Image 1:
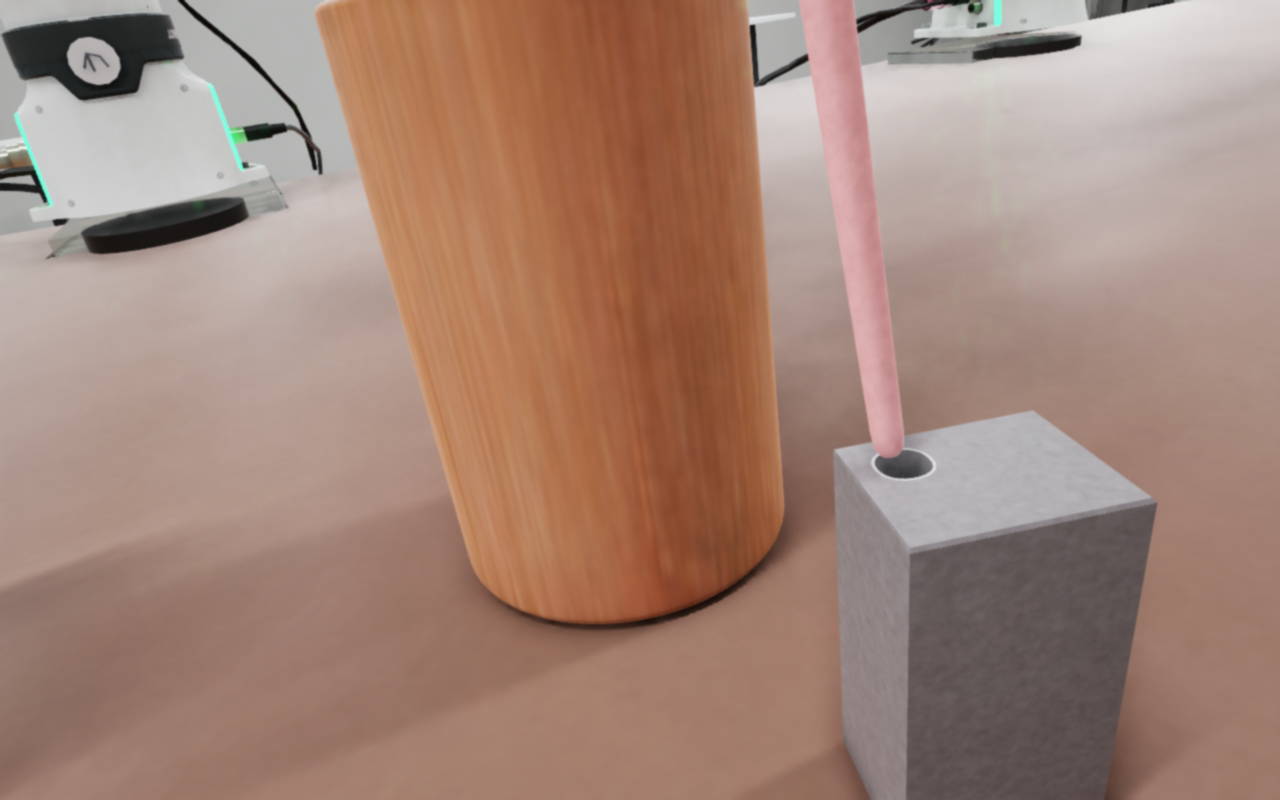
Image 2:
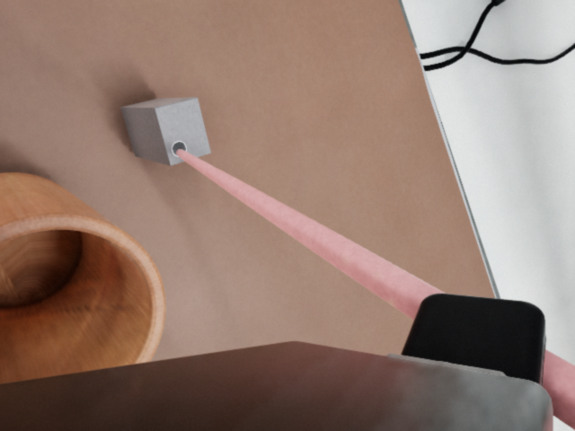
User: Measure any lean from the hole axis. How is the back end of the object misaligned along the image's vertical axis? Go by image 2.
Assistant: Tilted down
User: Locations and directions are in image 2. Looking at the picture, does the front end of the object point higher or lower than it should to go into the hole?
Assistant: higher
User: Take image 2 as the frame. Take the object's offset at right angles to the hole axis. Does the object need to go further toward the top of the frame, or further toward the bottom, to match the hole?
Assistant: Further toward the top
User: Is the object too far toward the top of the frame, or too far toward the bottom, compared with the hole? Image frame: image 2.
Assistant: Too far toward the bottom
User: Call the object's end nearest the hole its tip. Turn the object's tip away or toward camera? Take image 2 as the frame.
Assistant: toward
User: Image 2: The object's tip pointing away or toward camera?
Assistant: away
